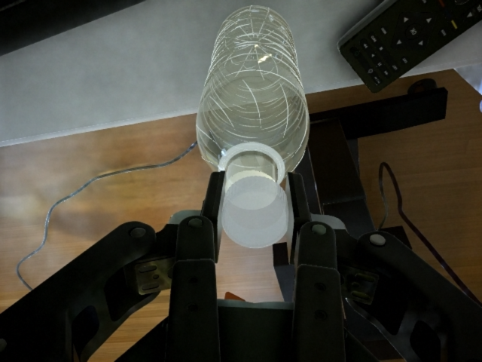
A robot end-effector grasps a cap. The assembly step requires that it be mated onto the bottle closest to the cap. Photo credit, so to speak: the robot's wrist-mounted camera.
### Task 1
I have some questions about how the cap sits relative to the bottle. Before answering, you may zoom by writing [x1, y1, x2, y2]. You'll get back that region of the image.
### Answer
[180, 140, 310, 270]
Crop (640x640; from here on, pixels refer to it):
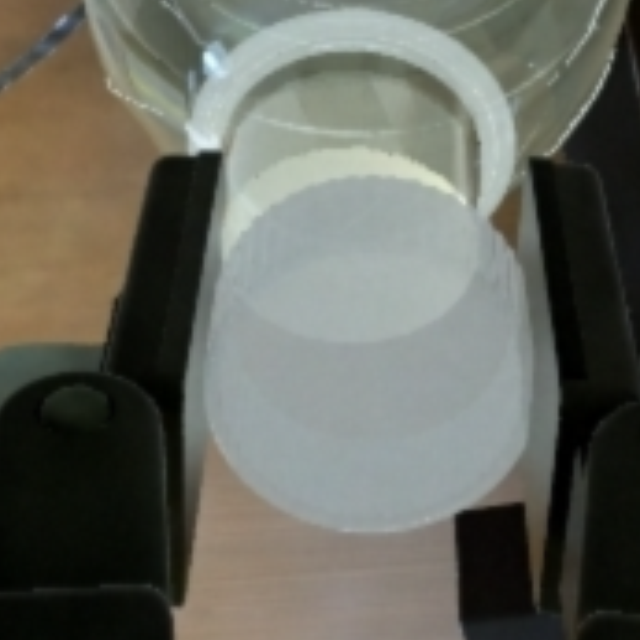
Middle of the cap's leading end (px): [370, 320]
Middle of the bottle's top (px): [348, 250]
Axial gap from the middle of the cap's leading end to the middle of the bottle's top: 4.8 mm
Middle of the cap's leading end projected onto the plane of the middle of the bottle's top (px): [371, 285]
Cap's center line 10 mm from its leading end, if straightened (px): [370, 401]

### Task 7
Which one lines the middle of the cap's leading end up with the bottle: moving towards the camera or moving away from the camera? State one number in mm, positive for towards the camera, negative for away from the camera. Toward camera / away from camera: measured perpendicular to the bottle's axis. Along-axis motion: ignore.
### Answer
4.2

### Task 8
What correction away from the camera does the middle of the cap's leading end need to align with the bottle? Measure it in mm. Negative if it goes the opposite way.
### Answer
-4.2

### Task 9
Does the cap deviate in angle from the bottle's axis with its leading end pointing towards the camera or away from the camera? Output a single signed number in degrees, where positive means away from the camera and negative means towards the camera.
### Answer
15
